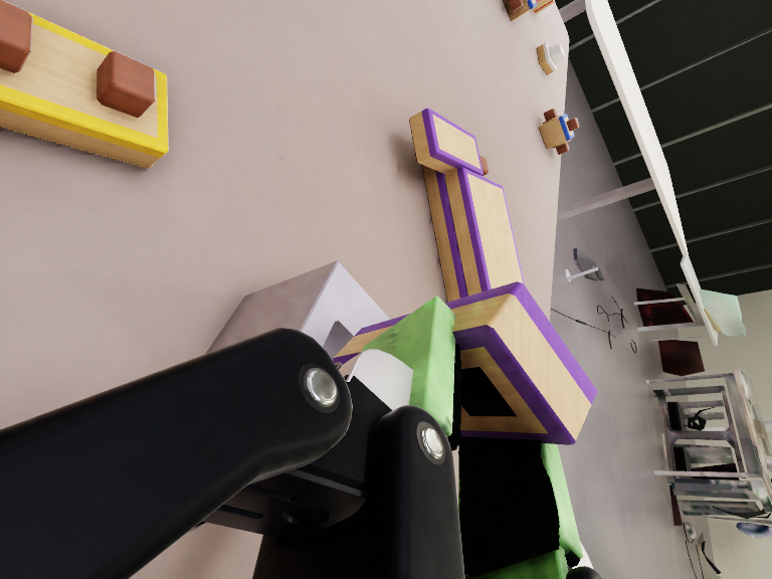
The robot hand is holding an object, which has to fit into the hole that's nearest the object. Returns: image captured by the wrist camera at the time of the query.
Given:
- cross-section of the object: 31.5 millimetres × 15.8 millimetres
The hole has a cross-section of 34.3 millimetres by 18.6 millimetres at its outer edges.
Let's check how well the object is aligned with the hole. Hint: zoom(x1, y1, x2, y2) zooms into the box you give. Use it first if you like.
zoom(200, 150, 610, 560)
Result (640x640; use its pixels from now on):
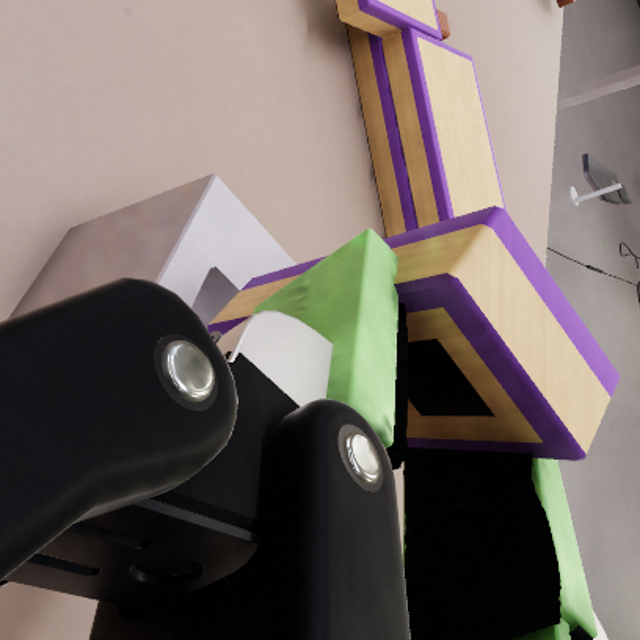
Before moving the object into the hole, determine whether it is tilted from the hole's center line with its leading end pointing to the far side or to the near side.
far side
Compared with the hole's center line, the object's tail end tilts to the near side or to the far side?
near side
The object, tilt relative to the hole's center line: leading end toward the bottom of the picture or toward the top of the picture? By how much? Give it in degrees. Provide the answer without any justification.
up, 0.7°
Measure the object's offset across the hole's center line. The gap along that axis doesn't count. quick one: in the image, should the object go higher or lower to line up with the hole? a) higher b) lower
a
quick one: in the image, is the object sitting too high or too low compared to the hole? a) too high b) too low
b
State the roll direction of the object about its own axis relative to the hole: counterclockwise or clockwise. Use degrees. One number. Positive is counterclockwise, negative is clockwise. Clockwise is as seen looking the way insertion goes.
-13.3
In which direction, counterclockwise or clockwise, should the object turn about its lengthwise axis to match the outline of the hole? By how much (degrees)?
counterclockwise, 13.3°
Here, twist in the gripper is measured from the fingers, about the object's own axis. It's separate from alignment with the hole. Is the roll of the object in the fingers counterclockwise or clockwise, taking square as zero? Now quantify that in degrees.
clockwise, 7.9°
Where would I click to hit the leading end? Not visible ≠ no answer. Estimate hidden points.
(276, 360)
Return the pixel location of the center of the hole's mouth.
(248, 349)
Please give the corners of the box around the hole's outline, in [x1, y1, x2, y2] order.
[176, 263, 307, 432]
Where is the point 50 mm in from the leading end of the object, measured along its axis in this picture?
(465, 339)
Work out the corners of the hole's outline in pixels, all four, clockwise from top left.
(212, 263), (307, 358), (282, 432), (176, 337)
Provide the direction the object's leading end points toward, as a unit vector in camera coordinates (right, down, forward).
[-0.56, 0.22, 0.80]
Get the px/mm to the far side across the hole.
3.3
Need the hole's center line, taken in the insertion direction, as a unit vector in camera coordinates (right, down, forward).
[-0.76, 0.23, 0.60]
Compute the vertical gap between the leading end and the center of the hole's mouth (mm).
7.5 mm
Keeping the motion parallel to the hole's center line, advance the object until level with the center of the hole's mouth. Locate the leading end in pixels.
(249, 364)
